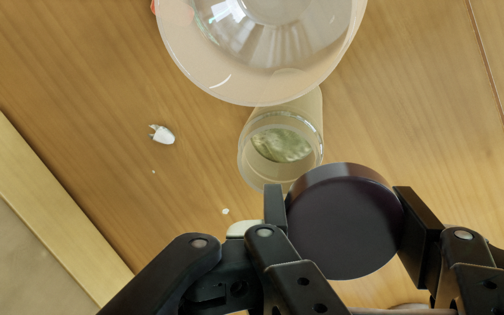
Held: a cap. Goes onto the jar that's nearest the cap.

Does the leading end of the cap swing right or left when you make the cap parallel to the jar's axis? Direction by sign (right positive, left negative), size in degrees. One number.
7

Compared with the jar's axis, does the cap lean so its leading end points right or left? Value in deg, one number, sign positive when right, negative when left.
-7

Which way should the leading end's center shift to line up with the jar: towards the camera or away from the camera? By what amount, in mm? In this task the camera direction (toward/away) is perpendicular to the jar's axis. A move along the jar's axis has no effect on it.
1.8 mm towards

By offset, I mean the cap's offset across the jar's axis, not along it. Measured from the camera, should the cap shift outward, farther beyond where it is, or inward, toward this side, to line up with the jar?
Inward

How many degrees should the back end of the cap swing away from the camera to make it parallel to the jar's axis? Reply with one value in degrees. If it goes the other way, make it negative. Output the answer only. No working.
3

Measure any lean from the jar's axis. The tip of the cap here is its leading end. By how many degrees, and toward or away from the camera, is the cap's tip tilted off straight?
3 degrees, away from the camera.
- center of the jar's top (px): (278, 162)
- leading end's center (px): (337, 214)
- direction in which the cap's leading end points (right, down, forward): [0.02, -0.41, 0.91]
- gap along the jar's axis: 35.9 mm
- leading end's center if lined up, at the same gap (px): (270, 206)
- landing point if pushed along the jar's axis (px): (334, 168)
